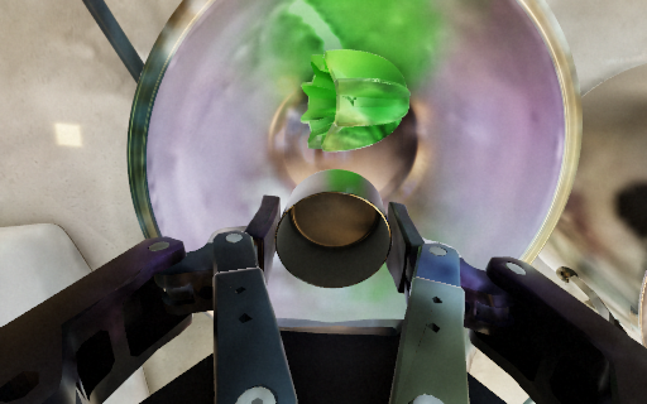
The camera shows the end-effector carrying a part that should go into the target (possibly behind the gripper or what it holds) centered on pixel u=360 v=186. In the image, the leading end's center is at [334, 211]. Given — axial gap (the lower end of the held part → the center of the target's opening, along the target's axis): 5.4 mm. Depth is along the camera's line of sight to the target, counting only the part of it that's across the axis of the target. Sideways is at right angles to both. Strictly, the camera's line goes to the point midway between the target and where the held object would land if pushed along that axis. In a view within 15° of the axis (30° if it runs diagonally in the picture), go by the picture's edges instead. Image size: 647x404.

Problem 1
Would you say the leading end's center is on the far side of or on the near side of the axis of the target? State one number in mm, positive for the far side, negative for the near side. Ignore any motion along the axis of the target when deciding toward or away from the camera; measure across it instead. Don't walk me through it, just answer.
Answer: +4.2
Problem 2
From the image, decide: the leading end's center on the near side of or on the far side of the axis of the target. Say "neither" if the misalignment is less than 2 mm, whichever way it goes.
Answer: far side
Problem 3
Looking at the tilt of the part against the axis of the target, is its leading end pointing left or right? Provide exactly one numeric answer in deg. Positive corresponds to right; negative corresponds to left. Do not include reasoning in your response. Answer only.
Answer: +7
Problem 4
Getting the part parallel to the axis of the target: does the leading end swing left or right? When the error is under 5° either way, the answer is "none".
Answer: left
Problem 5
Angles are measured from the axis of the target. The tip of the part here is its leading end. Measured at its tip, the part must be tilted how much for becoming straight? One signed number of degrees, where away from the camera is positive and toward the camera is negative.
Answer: +3°
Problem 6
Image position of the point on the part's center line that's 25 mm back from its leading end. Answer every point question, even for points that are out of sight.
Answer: [335, 242]
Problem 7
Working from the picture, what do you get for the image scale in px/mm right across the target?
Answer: 2.3
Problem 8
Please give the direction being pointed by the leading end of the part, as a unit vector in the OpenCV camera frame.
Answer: [0.02, -0.43, 0.90]
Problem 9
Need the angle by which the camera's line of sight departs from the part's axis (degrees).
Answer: 27°
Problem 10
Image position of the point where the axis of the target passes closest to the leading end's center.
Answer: [362, 189]
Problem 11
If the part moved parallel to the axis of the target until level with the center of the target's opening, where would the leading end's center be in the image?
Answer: [333, 206]
